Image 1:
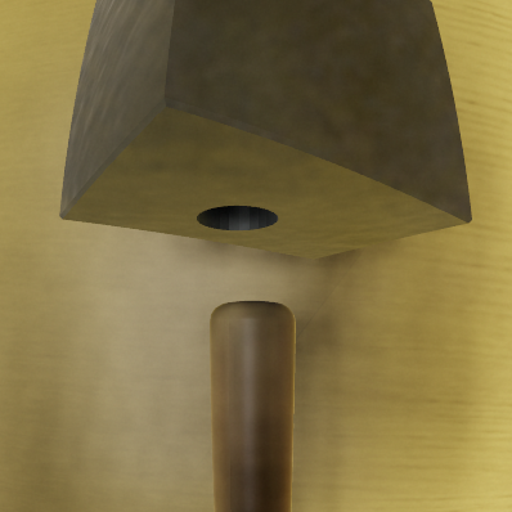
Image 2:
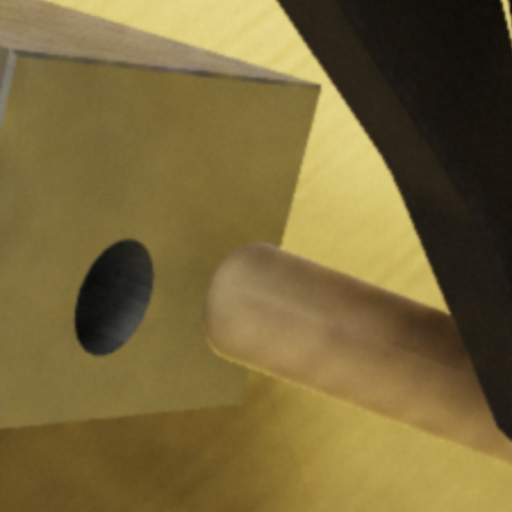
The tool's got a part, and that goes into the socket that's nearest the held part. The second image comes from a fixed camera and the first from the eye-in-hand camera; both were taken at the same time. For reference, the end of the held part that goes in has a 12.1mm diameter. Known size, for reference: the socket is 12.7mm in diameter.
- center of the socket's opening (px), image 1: x=237, y=219
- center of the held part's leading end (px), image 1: x=252, y=304
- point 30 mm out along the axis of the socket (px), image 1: x=238, y=413
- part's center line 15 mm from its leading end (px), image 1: x=252, y=409
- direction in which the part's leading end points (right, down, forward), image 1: [0.00, -1.00, 0.06]
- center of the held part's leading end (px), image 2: x=229, y=294
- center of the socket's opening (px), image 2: x=114, y=297
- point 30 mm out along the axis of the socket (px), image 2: x=352, y=391
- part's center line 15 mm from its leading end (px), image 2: x=352, y=342
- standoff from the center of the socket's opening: 14.1 mm
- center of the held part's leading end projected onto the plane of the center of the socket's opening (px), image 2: x=121, y=253
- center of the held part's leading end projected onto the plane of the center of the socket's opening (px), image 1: x=252, y=210
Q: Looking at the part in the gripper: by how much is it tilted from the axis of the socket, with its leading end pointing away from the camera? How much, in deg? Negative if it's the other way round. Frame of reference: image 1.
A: 0.2
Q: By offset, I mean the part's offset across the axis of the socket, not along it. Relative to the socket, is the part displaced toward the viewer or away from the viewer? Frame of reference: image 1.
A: Toward the viewer
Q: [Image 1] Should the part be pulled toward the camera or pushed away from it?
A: pushed
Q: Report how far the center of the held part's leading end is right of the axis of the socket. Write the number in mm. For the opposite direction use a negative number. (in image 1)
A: 2.3
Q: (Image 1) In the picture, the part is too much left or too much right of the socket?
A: Too much right
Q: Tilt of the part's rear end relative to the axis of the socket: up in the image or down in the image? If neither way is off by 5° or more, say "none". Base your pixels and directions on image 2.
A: none
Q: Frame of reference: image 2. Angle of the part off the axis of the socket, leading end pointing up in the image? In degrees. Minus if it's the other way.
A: 0.4
